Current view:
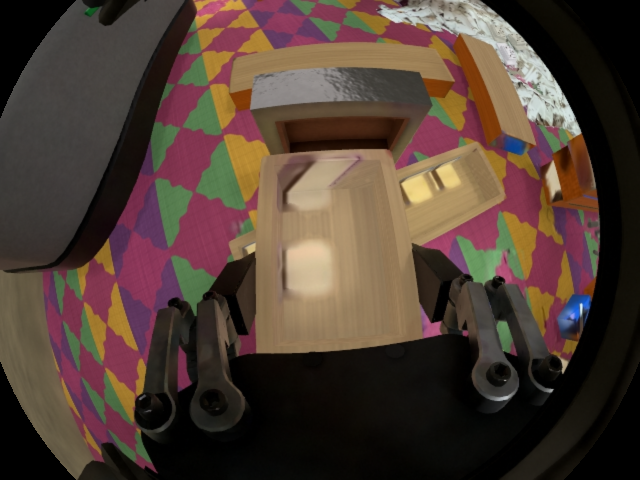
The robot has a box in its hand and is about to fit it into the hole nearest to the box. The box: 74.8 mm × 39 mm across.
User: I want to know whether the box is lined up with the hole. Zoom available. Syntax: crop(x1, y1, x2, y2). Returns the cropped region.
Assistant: crop(120, 60, 490, 430)
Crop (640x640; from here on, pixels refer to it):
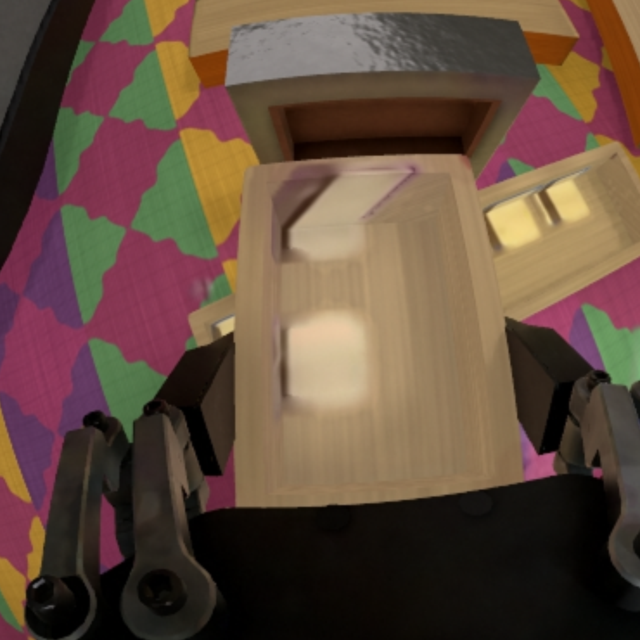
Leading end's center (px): (357, 190)
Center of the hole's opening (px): (384, 131)
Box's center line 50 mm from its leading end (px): (367, 320)
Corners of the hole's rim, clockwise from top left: (277, 108), (492, 102), (465, 155), (293, 163)
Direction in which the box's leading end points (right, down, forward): [-0.05, -0.95, 0.32]
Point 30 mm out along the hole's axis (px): (392, 198)
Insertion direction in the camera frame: [-0.06, -0.99, 0.13]
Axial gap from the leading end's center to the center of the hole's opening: 27.9 mm
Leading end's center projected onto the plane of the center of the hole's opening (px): (352, 127)
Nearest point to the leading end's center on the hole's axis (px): (391, 193)
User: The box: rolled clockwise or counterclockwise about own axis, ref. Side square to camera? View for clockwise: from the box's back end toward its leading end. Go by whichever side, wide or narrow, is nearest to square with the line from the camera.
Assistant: Clockwise
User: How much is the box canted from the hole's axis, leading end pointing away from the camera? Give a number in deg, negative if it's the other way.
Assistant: 11
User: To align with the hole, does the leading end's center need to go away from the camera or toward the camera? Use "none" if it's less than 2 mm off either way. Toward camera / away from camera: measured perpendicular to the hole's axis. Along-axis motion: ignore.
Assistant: Away
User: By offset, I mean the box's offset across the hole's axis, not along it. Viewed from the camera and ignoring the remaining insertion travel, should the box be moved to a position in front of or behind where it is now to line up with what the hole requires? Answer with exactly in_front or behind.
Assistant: behind
